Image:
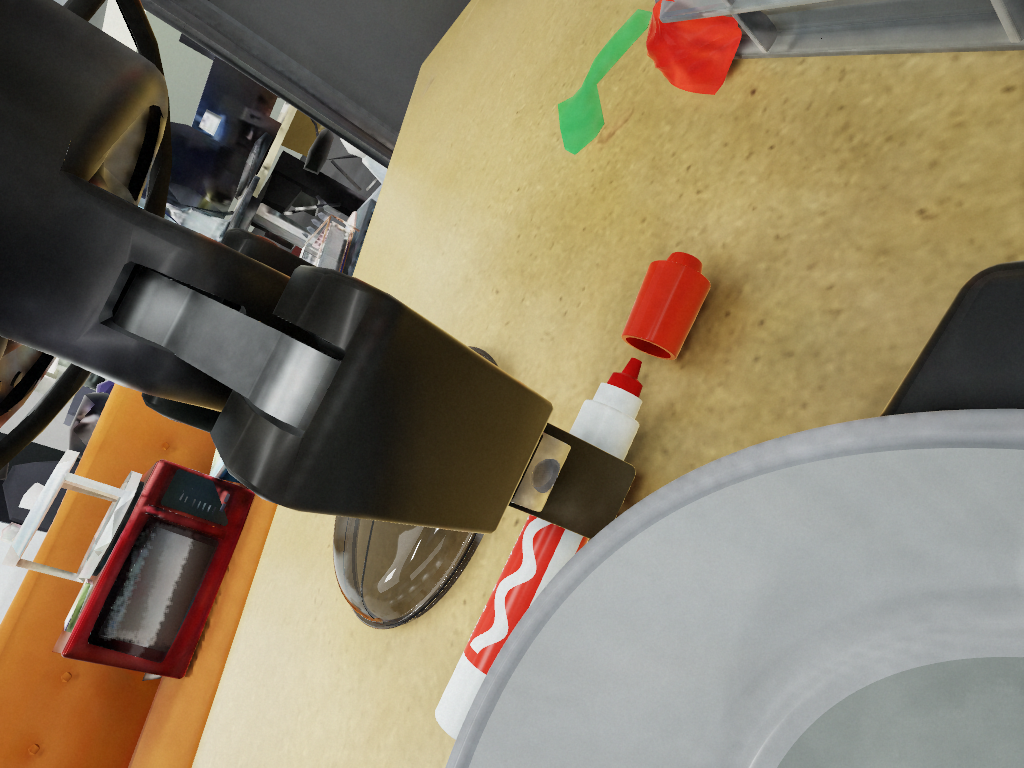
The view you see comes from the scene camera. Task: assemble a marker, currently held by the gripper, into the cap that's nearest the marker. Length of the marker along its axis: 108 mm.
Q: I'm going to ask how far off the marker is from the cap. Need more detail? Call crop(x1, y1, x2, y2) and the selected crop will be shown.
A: crop(550, 300, 710, 460)
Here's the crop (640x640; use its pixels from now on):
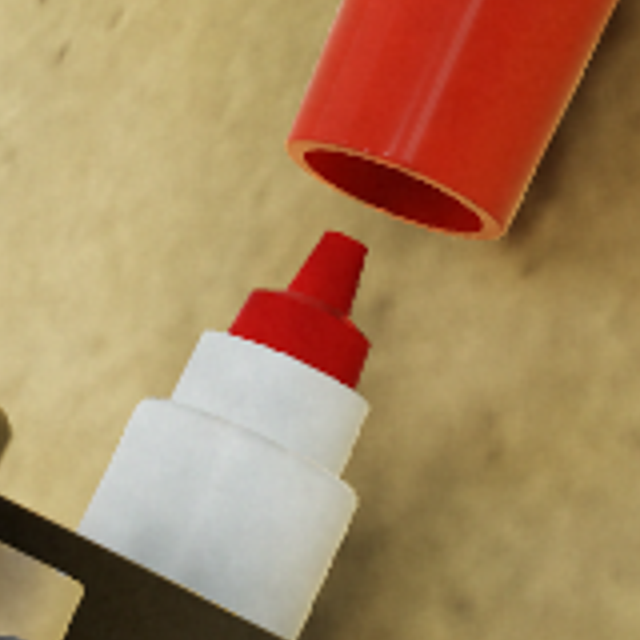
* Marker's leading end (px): (346, 240)
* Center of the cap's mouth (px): (392, 191)
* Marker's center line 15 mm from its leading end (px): (255, 435)
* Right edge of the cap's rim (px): (483, 228)
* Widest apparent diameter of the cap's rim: 193 px
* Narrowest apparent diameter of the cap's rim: 43 px
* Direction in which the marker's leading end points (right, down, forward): [0.43, -0.90, 0.08]
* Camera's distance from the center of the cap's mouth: 17.5 cm
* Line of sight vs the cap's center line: 77°
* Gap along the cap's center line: 5 mm
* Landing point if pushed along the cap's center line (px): (374, 177)
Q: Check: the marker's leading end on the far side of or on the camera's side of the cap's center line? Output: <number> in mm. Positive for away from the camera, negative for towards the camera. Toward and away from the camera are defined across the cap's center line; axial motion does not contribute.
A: -2
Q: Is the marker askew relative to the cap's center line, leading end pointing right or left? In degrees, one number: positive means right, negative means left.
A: 1
